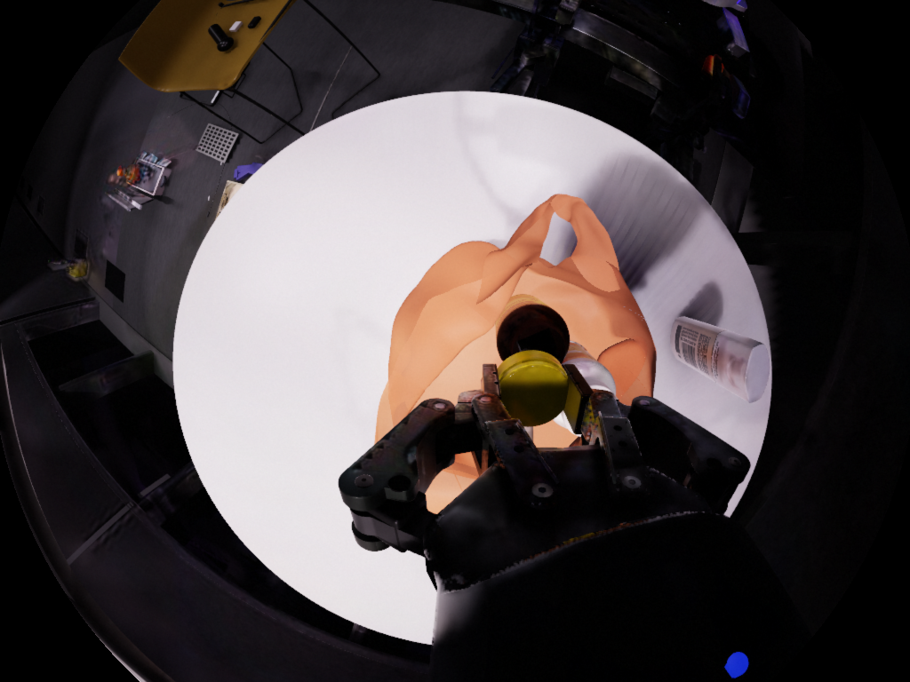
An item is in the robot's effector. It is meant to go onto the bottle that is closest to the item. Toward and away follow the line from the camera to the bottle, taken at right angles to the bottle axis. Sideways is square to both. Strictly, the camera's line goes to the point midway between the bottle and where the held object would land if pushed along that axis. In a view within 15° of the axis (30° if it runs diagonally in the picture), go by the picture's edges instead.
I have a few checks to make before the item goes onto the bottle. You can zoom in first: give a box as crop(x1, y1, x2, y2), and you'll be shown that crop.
crop(460, 290, 620, 450)
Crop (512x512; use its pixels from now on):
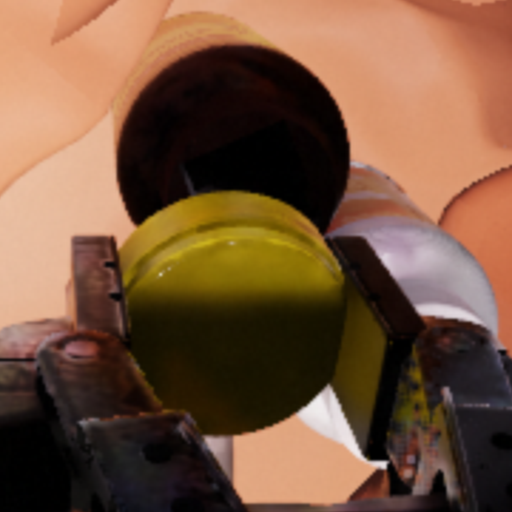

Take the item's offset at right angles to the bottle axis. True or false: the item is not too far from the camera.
False

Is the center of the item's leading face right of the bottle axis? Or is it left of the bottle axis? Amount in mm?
left, 12.1 mm

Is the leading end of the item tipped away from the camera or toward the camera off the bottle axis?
toward

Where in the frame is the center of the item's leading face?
(220, 297)

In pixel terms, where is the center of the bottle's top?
(253, 196)

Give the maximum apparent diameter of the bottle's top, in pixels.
172 px

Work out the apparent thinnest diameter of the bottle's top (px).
163 px

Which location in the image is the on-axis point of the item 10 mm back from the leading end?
(229, 331)

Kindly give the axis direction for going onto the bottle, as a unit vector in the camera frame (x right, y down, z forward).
[0.11, -0.23, 0.97]

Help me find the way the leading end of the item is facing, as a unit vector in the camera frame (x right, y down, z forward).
[0.05, -0.43, 0.90]

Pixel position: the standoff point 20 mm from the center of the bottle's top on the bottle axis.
(270, 228)

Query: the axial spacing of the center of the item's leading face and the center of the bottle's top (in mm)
18.5 mm

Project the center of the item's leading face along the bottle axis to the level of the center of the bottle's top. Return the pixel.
(209, 262)
